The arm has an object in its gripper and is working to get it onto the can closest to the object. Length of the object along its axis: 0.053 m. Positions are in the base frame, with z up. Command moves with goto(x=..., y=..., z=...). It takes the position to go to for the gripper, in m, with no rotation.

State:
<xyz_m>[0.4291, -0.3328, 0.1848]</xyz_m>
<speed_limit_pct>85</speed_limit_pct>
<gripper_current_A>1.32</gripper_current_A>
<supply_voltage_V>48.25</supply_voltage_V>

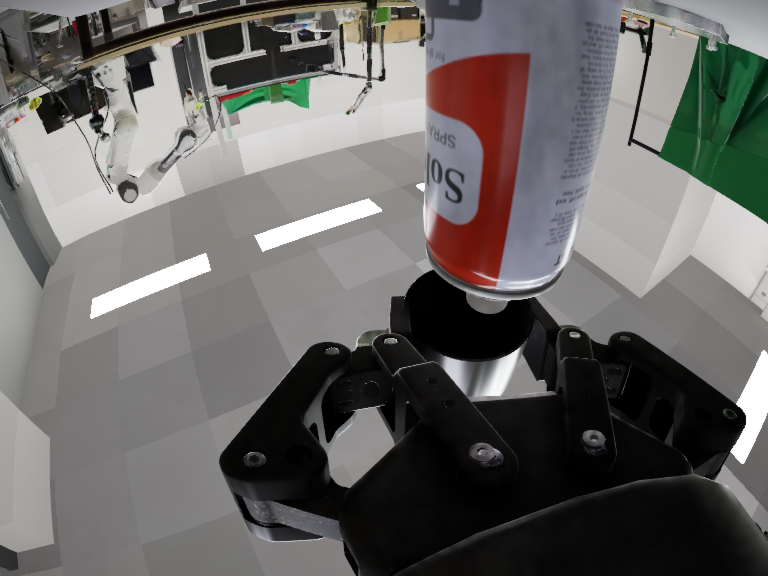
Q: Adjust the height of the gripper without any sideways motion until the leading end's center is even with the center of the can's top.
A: goto(x=0.4291, y=-0.3328, z=0.1818)
